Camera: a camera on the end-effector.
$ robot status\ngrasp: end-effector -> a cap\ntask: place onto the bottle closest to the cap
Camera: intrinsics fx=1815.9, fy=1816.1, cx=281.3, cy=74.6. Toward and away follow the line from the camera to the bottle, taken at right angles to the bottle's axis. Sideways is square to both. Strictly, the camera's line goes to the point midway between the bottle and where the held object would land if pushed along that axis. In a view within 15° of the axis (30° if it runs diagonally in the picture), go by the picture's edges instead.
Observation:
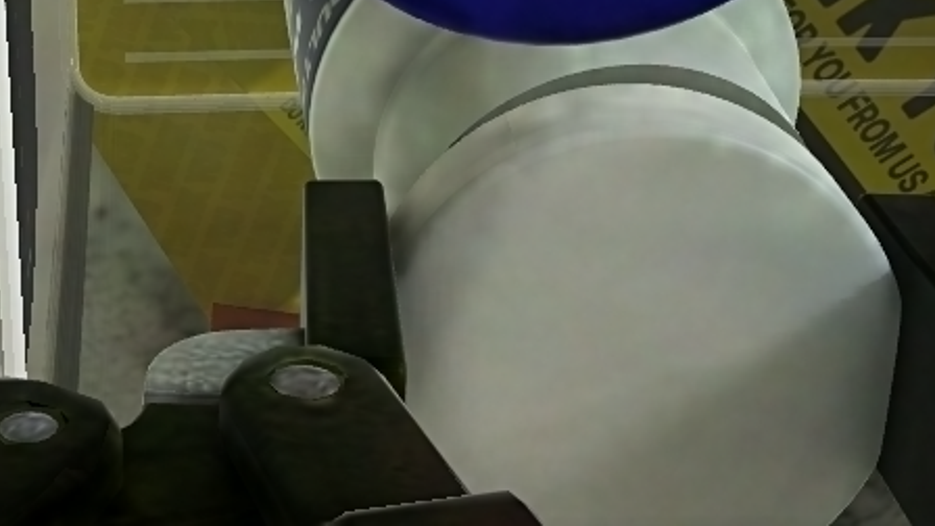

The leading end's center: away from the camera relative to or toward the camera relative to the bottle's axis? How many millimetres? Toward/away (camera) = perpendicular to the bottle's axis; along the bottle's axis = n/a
Away, 2 mm
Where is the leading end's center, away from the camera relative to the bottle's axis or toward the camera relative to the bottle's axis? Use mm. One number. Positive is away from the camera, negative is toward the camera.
2
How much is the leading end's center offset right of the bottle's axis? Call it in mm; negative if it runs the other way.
-2
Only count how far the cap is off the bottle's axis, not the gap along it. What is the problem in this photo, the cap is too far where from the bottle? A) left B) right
A
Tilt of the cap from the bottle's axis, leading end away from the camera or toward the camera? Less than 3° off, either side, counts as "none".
Away
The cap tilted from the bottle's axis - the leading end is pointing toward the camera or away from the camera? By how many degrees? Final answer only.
Away, 12°
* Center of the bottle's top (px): (612, 254)
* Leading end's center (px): (615, 323)
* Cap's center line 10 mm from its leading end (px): (634, 376)
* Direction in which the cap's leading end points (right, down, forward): [0.01, -0.33, 0.95]
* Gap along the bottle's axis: 7 mm
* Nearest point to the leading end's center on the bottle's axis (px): (629, 298)
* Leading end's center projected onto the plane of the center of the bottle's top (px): (599, 279)
